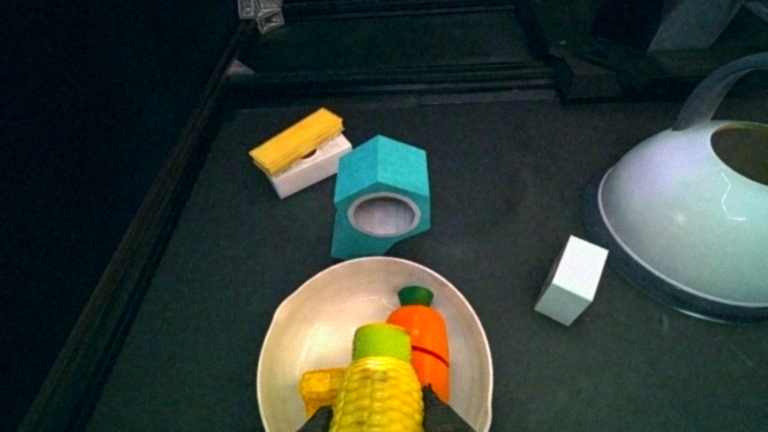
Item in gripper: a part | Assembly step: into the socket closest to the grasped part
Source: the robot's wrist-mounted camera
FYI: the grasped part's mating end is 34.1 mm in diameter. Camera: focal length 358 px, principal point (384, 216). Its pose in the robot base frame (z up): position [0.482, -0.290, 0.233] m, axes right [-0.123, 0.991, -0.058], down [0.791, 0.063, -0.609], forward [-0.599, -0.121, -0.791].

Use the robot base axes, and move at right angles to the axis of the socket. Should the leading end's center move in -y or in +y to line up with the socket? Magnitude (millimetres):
+y, 0.2 mm

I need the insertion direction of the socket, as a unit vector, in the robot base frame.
[-0.99, -0.12, 0.00]

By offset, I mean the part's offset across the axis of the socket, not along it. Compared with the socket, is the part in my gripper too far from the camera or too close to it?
It's too close to the camera.

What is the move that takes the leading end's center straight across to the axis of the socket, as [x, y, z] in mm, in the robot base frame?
[0.0, 0.2, -2.5]

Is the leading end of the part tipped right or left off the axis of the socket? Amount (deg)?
Right, 1 degree
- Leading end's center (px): (382, 333)
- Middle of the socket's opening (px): (384, 216)
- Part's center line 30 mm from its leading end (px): (379, 409)
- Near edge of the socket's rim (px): (384, 196)
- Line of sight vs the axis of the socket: 53 degrees
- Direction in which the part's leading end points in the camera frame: [0.03, -0.78, 0.63]
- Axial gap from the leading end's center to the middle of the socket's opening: 67.6 mm
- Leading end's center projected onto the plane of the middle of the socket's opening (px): (383, 213)
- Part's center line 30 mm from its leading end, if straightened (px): (381, 409)
